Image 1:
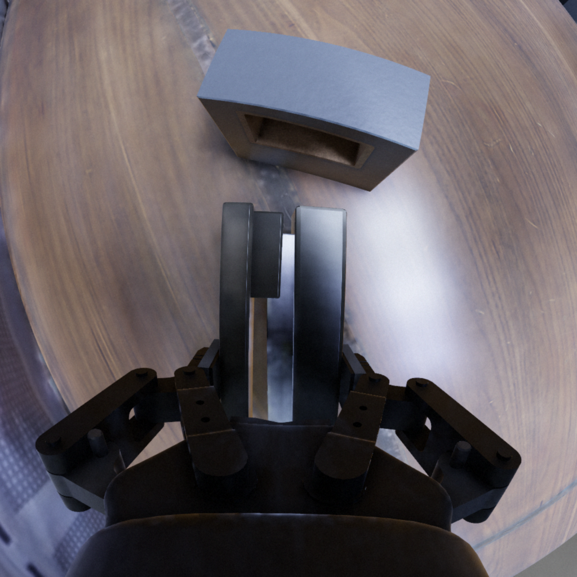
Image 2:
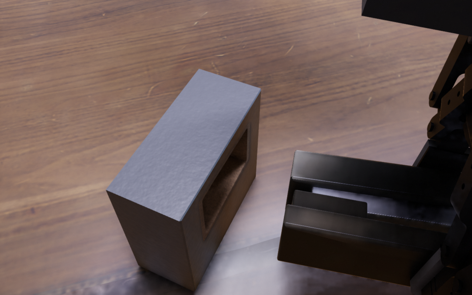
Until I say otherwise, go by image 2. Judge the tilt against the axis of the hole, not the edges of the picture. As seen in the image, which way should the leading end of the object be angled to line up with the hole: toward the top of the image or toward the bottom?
top

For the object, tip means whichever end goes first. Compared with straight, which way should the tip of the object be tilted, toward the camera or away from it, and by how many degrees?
Away from the camera, 7°

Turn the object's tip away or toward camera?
away
